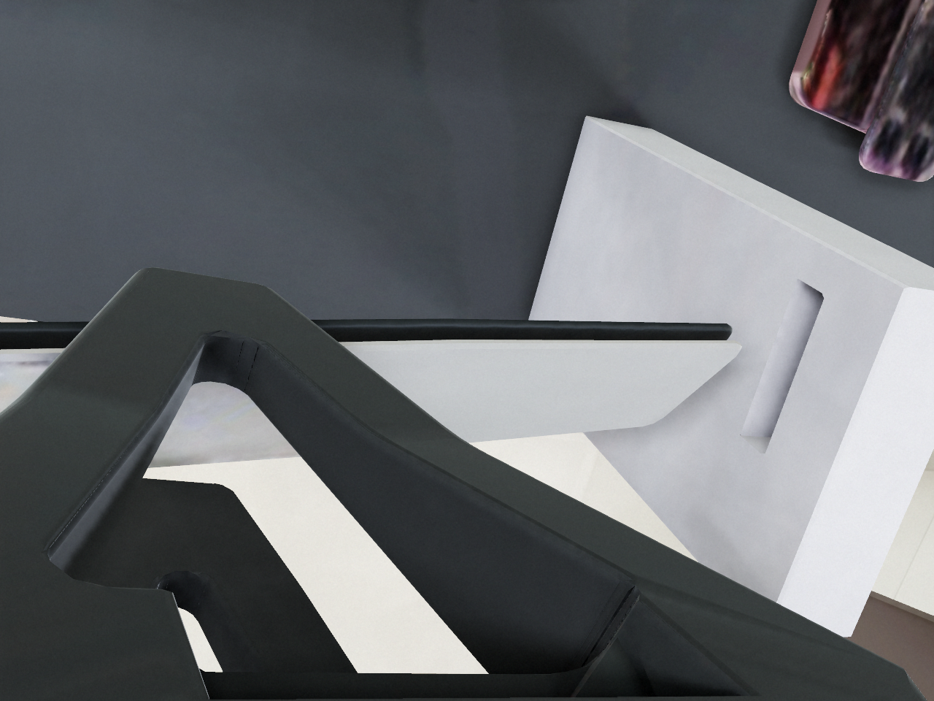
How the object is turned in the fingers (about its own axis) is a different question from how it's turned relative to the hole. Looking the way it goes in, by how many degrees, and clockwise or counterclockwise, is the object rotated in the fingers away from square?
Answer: It's rotated 21° clockwise away from square.

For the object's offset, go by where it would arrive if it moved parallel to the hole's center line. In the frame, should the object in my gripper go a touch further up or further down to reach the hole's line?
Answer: up

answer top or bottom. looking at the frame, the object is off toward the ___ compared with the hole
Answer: bottom

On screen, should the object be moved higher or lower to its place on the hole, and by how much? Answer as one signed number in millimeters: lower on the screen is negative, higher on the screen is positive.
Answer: +3 mm

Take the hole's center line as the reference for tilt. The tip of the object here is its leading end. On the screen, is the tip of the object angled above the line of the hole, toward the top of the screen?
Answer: Yes

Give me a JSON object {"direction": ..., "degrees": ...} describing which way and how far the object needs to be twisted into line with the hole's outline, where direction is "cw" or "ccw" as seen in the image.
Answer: {"direction": "ccw", "degrees": 33}

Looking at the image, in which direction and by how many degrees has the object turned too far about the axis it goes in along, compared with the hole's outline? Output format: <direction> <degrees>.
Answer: clockwise 33

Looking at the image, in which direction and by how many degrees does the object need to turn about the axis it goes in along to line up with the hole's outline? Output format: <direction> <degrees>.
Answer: counterclockwise 33

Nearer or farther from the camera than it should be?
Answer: farther

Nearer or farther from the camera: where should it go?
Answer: nearer

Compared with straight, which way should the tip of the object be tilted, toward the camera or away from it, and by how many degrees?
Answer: Toward the camera, 13°

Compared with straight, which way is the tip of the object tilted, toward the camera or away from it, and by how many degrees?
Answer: Away from the camera, 13°
